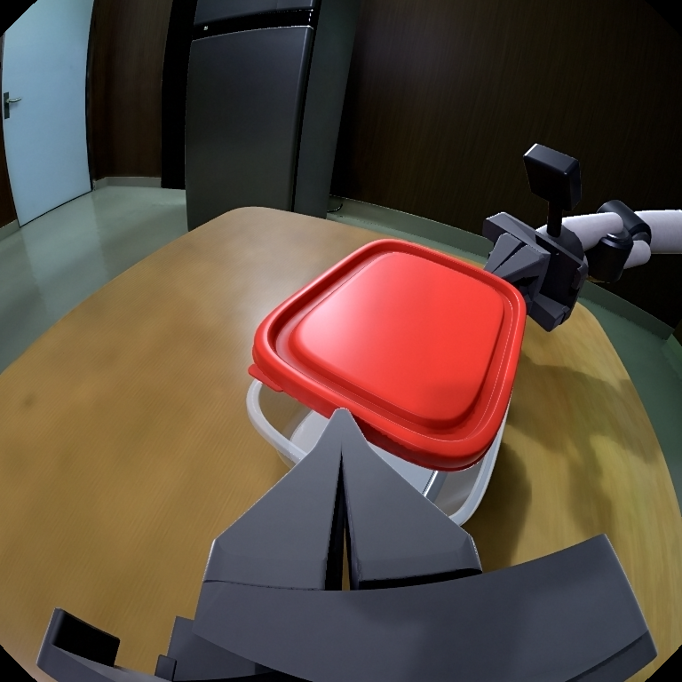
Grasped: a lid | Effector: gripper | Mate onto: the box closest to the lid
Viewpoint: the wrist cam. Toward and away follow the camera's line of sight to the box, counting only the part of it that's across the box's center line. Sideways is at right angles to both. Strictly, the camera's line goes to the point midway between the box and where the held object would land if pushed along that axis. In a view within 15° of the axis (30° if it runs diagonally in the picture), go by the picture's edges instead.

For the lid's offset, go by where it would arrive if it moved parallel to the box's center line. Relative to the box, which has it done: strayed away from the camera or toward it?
away

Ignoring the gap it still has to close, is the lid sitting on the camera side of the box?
No

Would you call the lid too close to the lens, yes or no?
No

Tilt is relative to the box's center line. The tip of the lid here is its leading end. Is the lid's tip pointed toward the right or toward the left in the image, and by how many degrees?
Toward the right, 4°

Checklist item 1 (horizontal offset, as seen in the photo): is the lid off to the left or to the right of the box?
Left

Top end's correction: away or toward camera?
away
